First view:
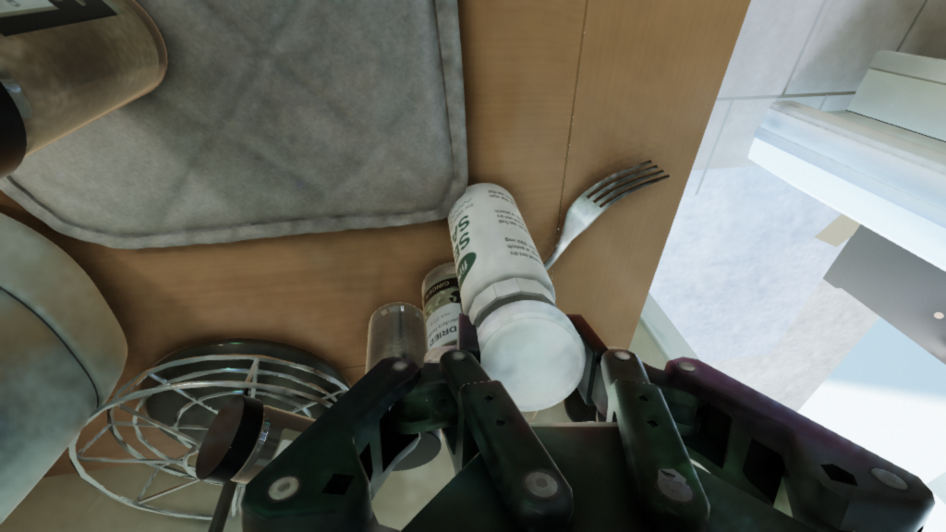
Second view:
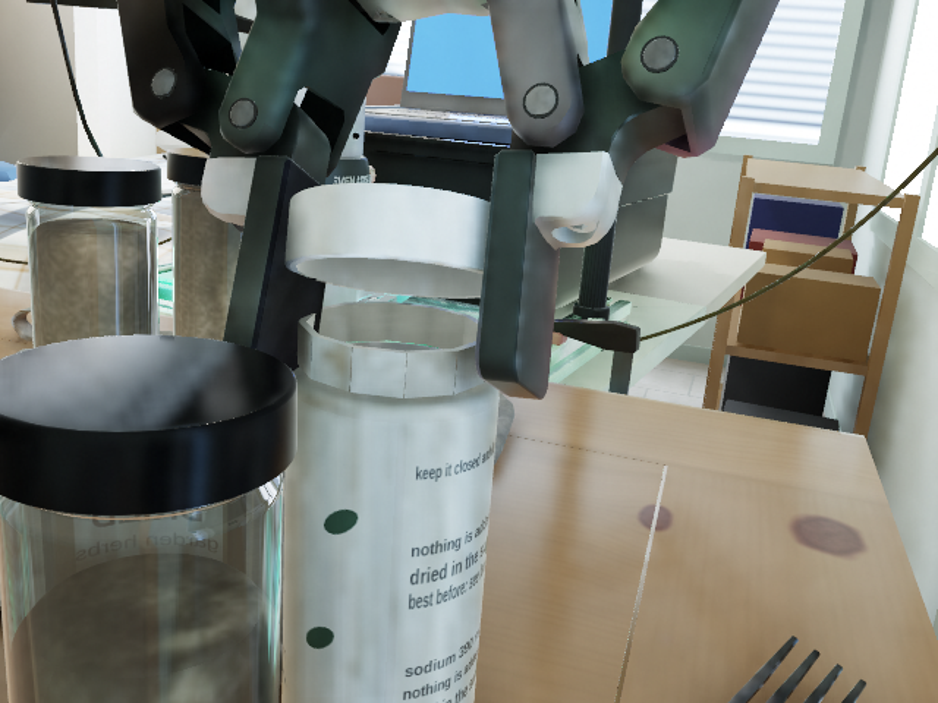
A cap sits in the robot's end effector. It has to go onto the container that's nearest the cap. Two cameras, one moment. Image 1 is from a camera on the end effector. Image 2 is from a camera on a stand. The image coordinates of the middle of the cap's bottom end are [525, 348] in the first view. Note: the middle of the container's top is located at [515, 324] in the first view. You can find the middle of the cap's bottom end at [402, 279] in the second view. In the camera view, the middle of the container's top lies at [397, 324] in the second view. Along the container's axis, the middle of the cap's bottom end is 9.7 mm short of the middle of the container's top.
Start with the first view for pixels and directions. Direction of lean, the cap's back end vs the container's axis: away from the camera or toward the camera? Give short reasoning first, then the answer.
If it were straight, the cap would be seen about 53° from end-on
It's seen about 31° from end-on
Its back end leans 53 - 31 = 22° toward the camera, so its leading end points away from the camera
=> toward
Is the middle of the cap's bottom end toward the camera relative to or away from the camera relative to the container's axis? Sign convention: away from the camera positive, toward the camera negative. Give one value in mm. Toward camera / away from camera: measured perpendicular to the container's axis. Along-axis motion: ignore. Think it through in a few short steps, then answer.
The first view: leading end at [525, 348], container at [515, 324]
The second view: leading end at [402, 279], container at [397, 324]
Let g be the gap along the axis, d the offset away from the first view's camera, and s the offset to the right in the first view
s ≈ 0.7 mm
In the first view it looks 10.2 mm out along the axis: 0.75 g + 0.66 d = 10.2
In the second view it looks 8.2 mm out along the axis: 0.97 g - 0.26 d - 0.02 s = 8.2
Solving: g = 9.7 mm, d = 4.5 mm
=> 4.5
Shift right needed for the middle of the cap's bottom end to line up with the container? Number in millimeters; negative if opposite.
-0.7
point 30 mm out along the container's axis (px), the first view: [535, 386]
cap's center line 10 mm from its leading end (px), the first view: [529, 362]
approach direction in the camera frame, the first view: [-0.15, -0.61, 0.78]
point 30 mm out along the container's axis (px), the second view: [407, 162]
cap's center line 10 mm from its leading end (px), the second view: [407, 224]
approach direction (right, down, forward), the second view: [-0.08, 0.96, 0.28]
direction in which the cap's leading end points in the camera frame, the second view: [-0.08, 0.99, -0.09]
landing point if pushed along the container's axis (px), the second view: [398, 331]
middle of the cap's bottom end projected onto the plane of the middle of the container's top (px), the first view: [519, 330]
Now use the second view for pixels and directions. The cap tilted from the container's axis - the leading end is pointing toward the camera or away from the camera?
toward
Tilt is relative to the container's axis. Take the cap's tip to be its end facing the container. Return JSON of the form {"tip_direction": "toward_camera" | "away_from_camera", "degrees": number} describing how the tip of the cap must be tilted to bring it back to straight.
{"tip_direction": "away_from_camera", "degrees": 21}
